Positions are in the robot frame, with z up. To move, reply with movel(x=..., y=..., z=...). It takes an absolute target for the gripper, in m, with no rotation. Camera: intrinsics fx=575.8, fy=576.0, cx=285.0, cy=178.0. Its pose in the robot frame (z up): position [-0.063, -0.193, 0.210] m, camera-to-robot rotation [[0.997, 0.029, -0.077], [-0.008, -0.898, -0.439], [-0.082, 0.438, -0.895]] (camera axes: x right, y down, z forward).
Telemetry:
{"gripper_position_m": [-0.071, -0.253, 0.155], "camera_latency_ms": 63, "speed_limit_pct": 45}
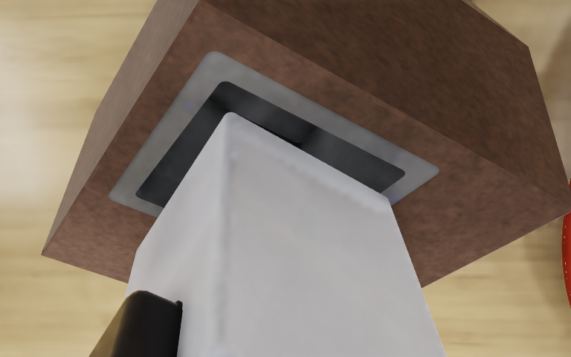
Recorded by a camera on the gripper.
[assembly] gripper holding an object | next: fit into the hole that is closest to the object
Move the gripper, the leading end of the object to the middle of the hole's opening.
movel(x=-0.071, y=-0.249, z=0.147)

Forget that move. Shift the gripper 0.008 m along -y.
movel(x=-0.071, y=-0.261, z=0.155)
